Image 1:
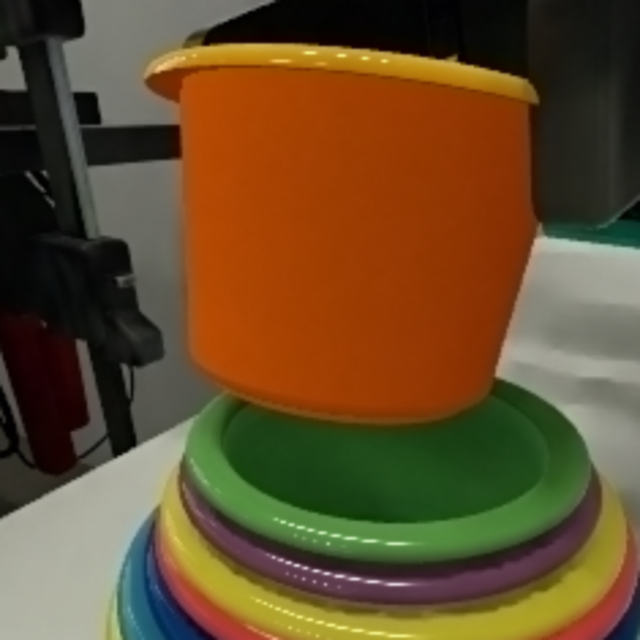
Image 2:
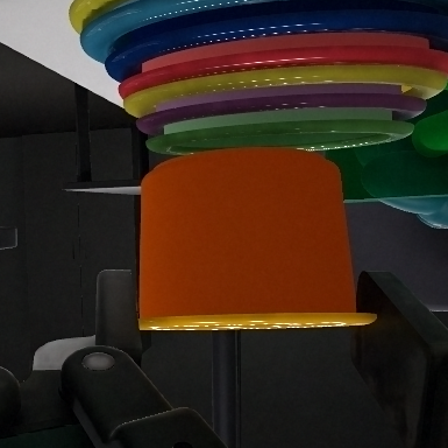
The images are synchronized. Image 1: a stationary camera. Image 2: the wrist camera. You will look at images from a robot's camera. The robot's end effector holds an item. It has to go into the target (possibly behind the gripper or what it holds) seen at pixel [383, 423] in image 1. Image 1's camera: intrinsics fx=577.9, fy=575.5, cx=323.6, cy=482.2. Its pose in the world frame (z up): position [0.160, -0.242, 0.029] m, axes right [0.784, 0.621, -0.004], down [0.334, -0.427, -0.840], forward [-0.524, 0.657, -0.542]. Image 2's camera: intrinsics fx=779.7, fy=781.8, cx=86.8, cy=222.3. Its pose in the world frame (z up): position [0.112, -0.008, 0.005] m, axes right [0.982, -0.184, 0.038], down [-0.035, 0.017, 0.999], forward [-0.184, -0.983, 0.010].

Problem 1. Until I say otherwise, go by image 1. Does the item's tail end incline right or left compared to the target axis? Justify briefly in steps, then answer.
Leading end at (339, 379)
30 mm back along its center line: (368, 139)
If it were straight, that would be at (341, 136)
The difference has a component of 26.1 px right
At about 8.45 px/mm, that's 26.1 / 8.45 = 3.1 mm
Its tail end leans asin(3.1 / 30) = 6° that way, so its leading end points left
Answer: right
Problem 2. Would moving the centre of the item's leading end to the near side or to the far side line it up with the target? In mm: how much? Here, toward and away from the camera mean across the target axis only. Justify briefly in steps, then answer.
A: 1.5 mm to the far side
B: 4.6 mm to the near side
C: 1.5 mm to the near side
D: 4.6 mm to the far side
Image 1: leading end at (339, 379), target at (383, 423)
Image 2: leading end at (237, 168), target at (275, 145)
Let g be the gap along the axis, d the offset away from image 1's camera, and s the offset to the right in image 1
s ≈ -6.5 mm
In image 1 it looks 6.0 mm out along the axis: 0.89 g + 0.45 d + 0.02 s = 6.0
In image 2 it looks 4.5 mm out along the axis: 1.0 g - 0.07 d - 0.04 s = 4.5
Solving: g = 4.6 mm, d = 4.6 mm
Answer: B
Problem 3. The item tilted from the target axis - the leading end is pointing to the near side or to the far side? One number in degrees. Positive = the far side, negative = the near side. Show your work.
If it were straight, the item would be seen about 67° from end-on
It's seen about 75° from end-on
Its tail end leans 75 - 67 = 8° to the far side, so its leading end points to the near side
Answer: -8
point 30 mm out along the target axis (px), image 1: (397, 184)
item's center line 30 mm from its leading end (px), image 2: (244, 308)
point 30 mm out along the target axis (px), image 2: (280, 285)
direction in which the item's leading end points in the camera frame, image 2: [-0.02, -0.99, 0.15]
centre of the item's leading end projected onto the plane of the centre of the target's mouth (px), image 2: (237, 147)
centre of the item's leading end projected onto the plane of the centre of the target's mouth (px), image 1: (338, 407)
